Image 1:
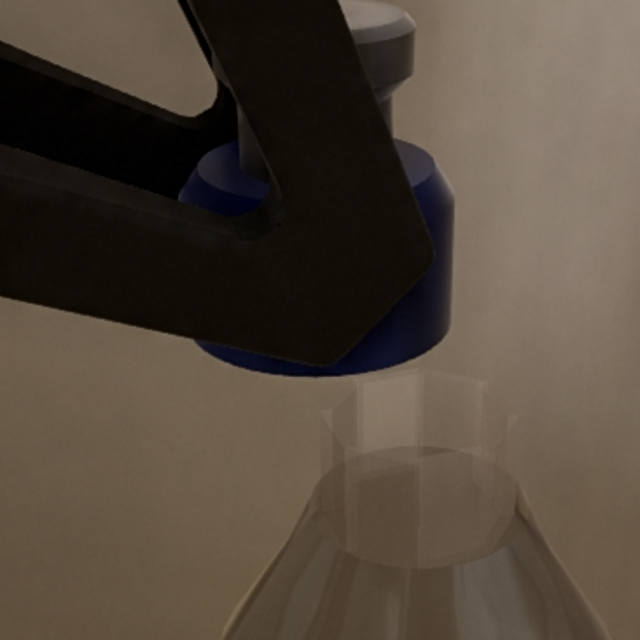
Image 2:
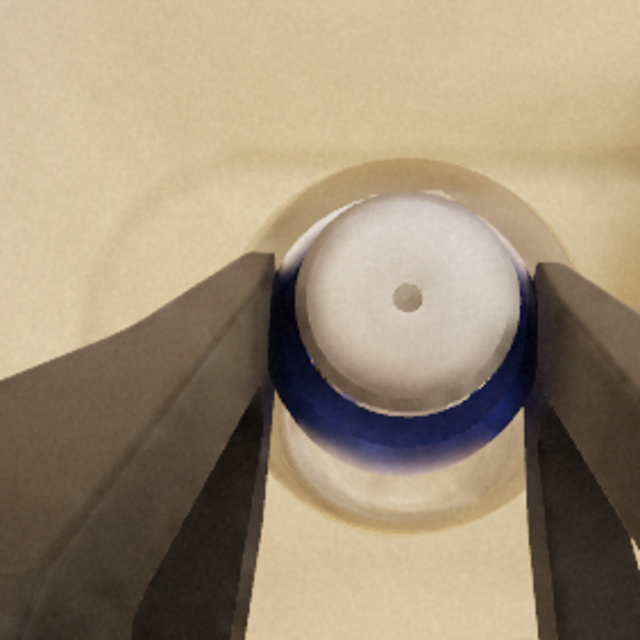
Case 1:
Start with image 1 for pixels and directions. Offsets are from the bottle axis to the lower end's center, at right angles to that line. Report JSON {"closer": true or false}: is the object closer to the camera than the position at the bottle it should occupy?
{"closer": true}
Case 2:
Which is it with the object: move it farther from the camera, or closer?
Move it farther from the camera, 1.4 mm.
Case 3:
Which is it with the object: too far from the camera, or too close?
Too close to the camera, 1.4 mm.
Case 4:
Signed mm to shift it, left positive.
-10.2 mm
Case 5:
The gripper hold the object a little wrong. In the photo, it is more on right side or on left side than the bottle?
Left side
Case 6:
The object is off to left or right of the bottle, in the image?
Left
